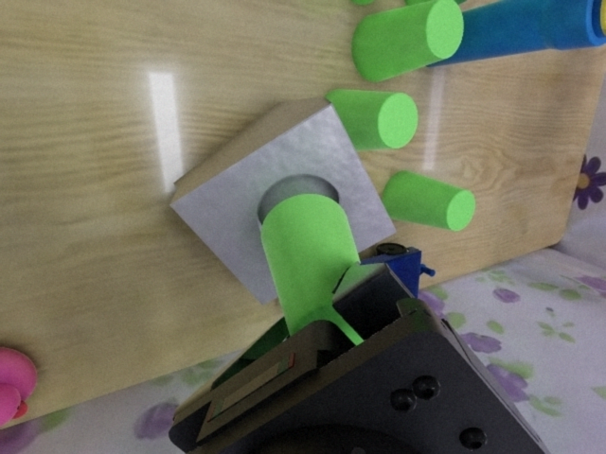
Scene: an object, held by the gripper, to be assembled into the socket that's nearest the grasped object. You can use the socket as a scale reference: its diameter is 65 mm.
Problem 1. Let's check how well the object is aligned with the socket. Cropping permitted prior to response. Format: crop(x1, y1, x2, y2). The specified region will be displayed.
crop(180, 130, 420, 370)
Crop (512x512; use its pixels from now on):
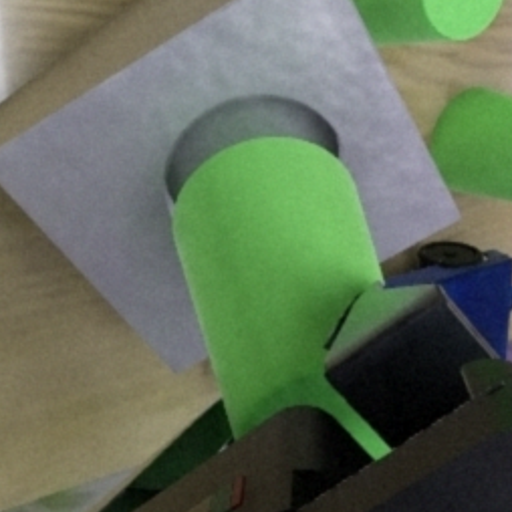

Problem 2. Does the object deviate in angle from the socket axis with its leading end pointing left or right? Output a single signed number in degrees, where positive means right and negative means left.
-1

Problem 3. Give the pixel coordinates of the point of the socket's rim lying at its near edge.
(233, 97)

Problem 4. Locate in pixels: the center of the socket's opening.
(257, 182)

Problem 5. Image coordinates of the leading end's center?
(266, 219)

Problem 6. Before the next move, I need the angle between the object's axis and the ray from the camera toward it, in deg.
37°

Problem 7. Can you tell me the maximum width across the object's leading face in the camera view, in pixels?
188 px

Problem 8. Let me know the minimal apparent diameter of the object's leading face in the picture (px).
151 px

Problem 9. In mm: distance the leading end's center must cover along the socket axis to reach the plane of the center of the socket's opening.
21.2 mm

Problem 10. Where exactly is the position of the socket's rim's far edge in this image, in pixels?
(277, 256)

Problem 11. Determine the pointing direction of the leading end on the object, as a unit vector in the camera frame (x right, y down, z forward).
[-0.17, -0.56, 0.81]

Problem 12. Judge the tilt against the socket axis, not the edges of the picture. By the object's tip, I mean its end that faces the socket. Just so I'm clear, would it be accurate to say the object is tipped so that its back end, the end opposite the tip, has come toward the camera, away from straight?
No

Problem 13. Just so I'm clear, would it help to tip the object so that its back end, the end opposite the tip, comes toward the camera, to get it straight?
Yes

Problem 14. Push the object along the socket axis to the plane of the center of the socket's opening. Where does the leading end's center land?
(258, 189)

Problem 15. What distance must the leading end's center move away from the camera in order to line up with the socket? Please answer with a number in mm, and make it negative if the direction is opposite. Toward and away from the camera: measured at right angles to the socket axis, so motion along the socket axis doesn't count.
-2.8

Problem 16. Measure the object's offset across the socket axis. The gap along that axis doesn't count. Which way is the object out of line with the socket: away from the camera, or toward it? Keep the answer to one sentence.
It is out of line away from the camera.
